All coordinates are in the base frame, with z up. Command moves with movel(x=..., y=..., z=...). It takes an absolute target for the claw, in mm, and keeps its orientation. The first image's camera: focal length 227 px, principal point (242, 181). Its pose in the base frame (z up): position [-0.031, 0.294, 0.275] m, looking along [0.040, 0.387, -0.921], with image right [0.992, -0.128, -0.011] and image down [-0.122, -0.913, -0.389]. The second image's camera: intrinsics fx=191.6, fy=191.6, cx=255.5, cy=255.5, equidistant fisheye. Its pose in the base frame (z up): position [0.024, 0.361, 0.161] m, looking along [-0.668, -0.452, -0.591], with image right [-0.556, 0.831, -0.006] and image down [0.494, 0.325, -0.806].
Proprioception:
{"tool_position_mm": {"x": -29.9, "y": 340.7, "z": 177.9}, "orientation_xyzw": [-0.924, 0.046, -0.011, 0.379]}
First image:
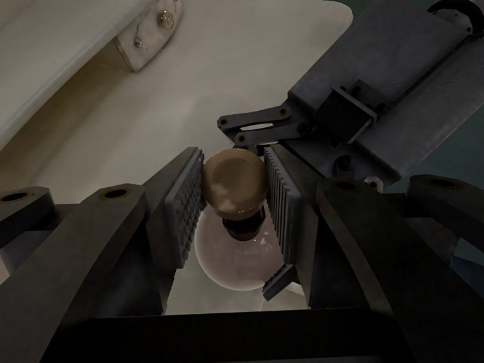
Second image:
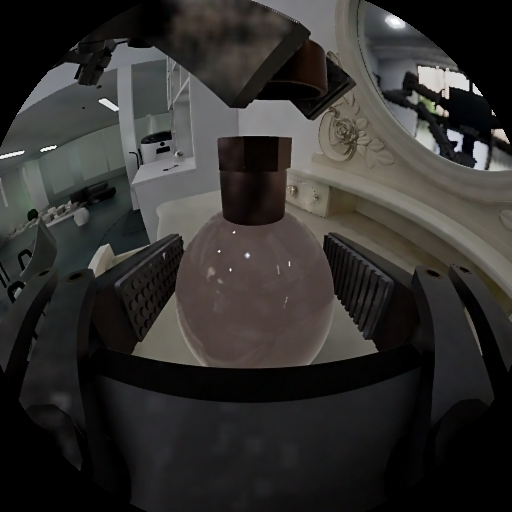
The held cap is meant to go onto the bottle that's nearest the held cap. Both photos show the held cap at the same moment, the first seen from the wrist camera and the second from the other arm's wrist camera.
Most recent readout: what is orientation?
[-0.924, 0.046, -0.011, 0.379]
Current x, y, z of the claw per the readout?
{"x": -29.9, "y": 340.7, "z": 177.9}
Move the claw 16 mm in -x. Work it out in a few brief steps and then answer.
Now at {"x": -29.9, "y": 340.7, "z": 177.9}
Move by {"x": -16.0, "y": 0.0, "z": 0.0}
x: -29.9 - 16.0 = -45.9
y: 340.7 + 0.0 = 340.7
z: 177.9 + 0.0 = 177.9
Answer: movel(x=-45.9, y=340.7, z=177.9)
